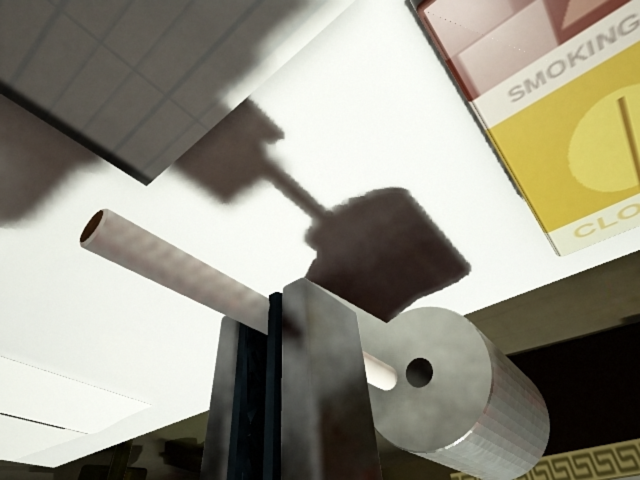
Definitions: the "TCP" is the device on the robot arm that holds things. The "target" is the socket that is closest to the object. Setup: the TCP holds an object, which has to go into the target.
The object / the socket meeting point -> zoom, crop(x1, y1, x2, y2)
crop(350, 310, 480, 440)
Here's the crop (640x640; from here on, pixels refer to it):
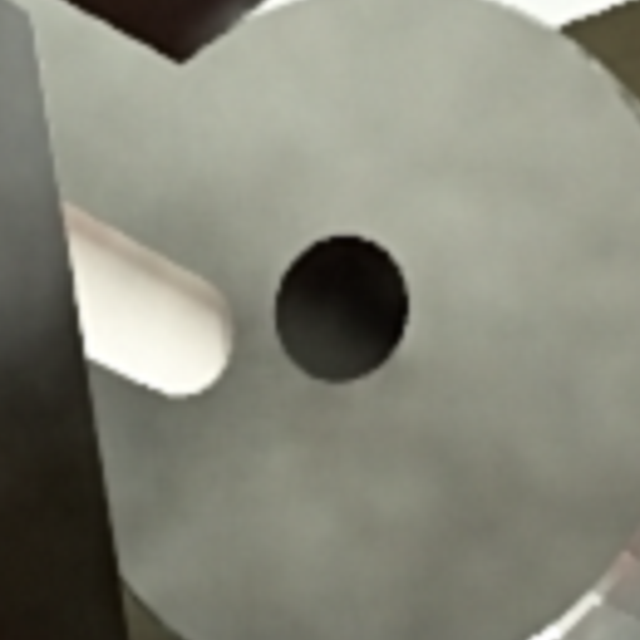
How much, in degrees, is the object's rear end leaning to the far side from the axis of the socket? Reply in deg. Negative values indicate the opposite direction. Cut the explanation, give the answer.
-2
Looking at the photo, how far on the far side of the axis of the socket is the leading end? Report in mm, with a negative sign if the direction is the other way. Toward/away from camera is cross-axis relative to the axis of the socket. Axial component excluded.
4.5
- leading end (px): (185,337)
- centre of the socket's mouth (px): (340,307)
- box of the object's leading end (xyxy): [135, 279, 237, 397]
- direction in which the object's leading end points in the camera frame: [0.61, 0.48, 0.63]
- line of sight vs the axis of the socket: 31 deg
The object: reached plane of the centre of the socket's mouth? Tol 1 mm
no
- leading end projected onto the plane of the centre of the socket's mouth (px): (233,364)
